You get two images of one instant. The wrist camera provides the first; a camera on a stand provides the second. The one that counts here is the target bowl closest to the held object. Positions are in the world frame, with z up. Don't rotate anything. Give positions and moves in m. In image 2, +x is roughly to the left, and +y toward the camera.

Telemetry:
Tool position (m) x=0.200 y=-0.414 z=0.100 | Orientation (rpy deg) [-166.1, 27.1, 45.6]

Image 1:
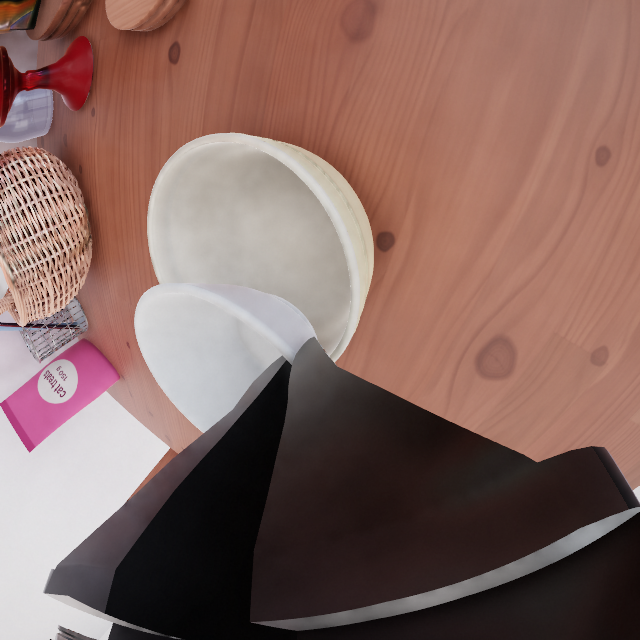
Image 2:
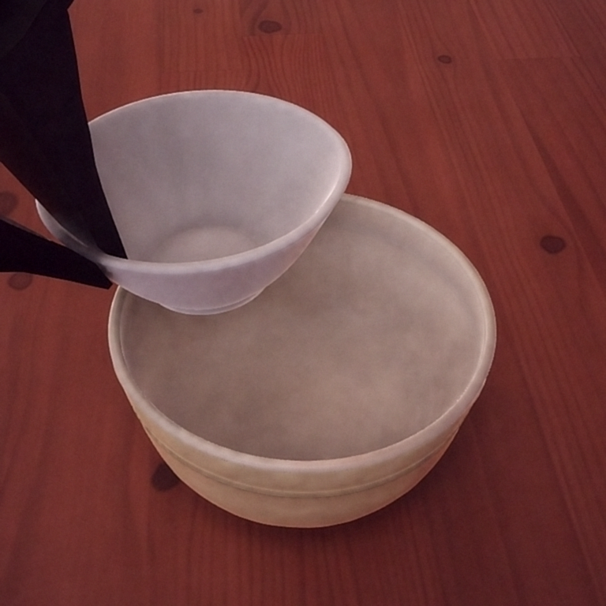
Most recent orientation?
[-166.1, 27.1, 45.6]
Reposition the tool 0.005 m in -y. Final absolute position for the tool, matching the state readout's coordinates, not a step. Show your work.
Now at x=0.200 y=-0.414 z=0.100
Move by x=0.000 y=-0.005 z=0.000
x: 0.200 + 0.000 = 0.200
y: -0.414 - 0.005 = -0.419
z: 0.100 + 0.000 = 0.100
Answer: x=0.200 y=-0.419 z=0.100
